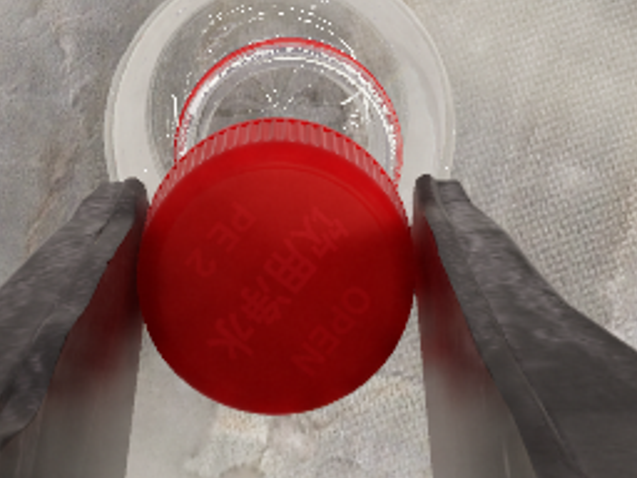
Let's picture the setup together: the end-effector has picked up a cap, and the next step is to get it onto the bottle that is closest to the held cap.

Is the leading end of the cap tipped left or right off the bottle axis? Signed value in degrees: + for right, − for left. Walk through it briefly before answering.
Leading end at [276, 250]
10 mm back along its center line: [276, 279]
If it were straight, that would be at [278, 264]
The difference has a component of 1.2 px left
At about 10.12 px/mm, that's 1.2 / 10.12 = 0.1 mm
Its rear end leans asin(0.1 / 10) = 1° that way, so its leading end points right
=> 1

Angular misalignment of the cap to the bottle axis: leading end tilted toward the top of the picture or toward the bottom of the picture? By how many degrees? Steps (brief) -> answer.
Leading end at [276, 250]
10 mm back along its center line: [276, 279]
If it were straight, that would be at [278, 264]
The difference has a component of 16.0 px toward the bottom of the picture
At about 10.32 px/mm, that's 16.0 / 10.32 = 1.6 mm
Its rear end leans asin(1.6 / 10) = 9° that way, so its leading end points toward the top of the picture
=> up, 9°

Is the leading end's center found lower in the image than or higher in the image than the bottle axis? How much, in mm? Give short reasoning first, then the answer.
Leading end at [276, 250], bottle at [290, 159]
Gap along the axis ≈ 11.2 mm
Pushed straight on, it lands at [275, 236]
Its miss has a component of 77.7 px toward the bottom of the picture
Scale that way ≈ 8.85 px/mm
Offset = 77.7 / 8.85 = 8.8 mm
=> lower, 8.8 mm

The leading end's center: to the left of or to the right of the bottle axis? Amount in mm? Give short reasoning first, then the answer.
Leading end at [276, 250], bottle at [290, 159]
Gap along the axis ≈ 11.2 mm
Pushed straight on, it lands at [275, 236]
Its miss has a component of 14.0 px left
Scale that way ≈ 8.72 px/mm
Offset = 14.0 / 8.72 = 1.6 mm
=> left, 1.6 mm
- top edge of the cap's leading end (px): [277, 116]
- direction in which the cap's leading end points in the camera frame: [-0.03, -0.06, 1.00]
